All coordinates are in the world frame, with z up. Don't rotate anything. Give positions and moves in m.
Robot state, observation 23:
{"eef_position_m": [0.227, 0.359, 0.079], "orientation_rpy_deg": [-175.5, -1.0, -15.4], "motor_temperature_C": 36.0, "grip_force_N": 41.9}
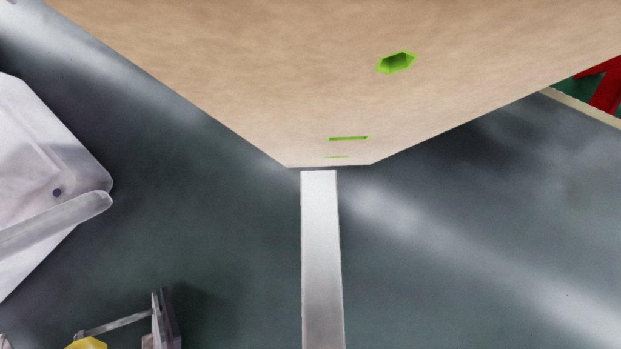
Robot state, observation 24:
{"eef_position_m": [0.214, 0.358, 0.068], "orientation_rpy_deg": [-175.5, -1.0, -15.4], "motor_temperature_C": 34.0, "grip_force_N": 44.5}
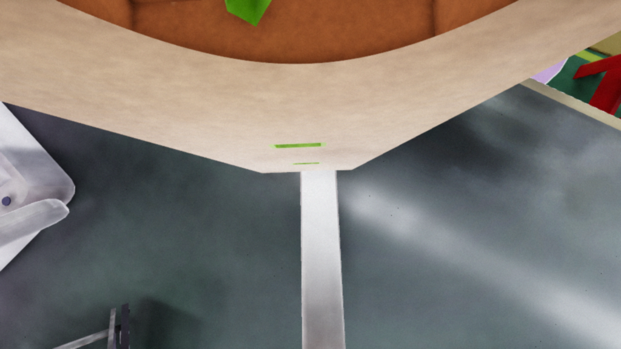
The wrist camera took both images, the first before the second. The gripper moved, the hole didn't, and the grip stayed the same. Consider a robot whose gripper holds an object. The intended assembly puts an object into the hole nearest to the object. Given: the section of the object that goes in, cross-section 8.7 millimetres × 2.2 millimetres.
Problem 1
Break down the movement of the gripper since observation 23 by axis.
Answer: [-0.013, -0.001, -0.011]

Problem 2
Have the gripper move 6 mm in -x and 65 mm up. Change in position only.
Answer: [-0.006, 0.000, 0.065]
